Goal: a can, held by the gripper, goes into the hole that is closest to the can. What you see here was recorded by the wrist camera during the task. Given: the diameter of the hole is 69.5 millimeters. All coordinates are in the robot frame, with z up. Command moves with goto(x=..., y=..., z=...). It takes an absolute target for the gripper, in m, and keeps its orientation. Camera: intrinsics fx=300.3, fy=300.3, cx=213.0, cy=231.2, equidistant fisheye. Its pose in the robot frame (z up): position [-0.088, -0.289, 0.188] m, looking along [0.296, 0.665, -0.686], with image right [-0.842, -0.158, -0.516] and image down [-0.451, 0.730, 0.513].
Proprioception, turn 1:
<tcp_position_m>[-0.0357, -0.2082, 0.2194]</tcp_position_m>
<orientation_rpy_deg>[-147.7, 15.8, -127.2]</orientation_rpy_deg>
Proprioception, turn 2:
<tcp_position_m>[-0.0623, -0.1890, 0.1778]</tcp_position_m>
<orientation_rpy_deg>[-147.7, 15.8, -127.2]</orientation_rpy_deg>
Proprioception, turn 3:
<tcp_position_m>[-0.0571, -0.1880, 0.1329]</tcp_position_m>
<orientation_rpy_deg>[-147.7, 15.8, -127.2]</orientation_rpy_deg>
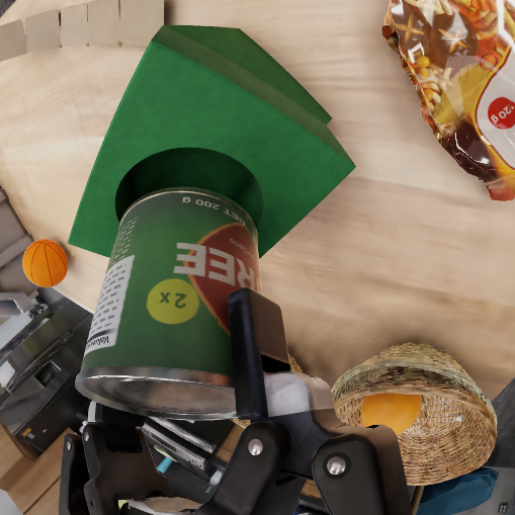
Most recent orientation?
[-147.7, 15.8, -127.2]
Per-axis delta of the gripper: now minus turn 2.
[0.0052, 0.0010, -0.0449]
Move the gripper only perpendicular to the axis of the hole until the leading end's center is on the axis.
goto(x=-0.0572, y=-0.2002, z=0.1338)
